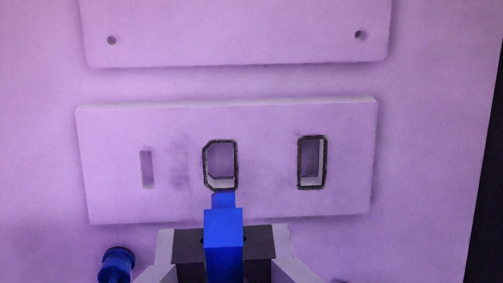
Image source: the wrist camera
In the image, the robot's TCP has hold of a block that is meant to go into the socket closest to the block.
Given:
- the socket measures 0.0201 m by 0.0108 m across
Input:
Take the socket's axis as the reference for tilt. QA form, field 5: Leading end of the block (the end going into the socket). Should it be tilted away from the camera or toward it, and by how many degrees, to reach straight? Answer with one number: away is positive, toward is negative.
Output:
18°

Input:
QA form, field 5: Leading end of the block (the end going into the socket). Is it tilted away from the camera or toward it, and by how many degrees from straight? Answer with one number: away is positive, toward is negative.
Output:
-18°

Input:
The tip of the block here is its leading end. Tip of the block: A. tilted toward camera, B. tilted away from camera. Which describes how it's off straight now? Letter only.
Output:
A

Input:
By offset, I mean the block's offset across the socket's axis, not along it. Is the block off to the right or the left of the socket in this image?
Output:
The right
